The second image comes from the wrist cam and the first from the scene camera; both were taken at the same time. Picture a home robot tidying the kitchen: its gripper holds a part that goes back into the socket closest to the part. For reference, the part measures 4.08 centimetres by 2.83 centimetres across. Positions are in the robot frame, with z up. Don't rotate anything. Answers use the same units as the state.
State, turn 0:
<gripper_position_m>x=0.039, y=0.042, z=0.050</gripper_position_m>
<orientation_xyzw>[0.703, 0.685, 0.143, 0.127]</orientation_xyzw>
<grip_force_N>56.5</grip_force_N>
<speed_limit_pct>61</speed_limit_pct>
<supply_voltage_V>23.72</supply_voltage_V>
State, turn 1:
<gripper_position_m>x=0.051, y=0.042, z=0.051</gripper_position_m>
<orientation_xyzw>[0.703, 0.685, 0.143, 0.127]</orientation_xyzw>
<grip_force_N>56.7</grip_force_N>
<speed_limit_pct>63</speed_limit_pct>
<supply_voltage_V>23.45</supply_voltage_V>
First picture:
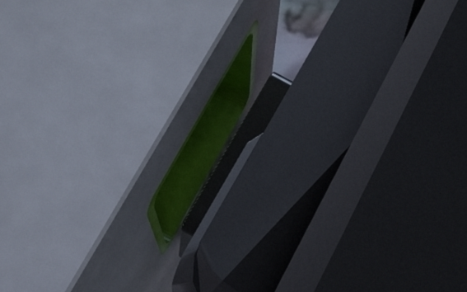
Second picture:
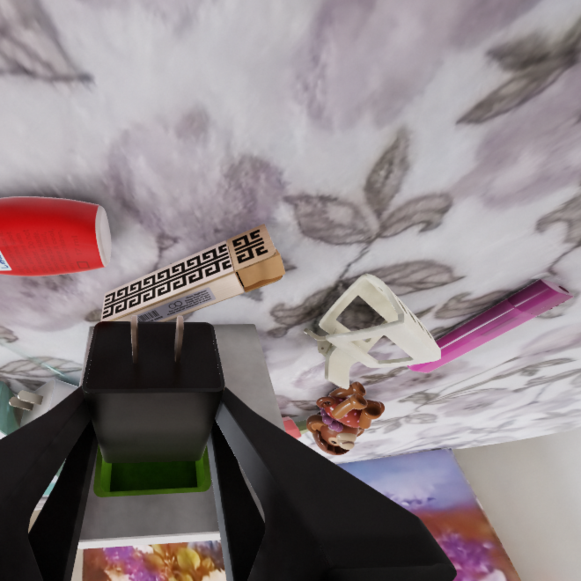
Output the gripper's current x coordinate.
0.051
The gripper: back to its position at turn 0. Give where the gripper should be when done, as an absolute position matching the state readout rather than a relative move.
x=0.039, y=0.042, z=0.050
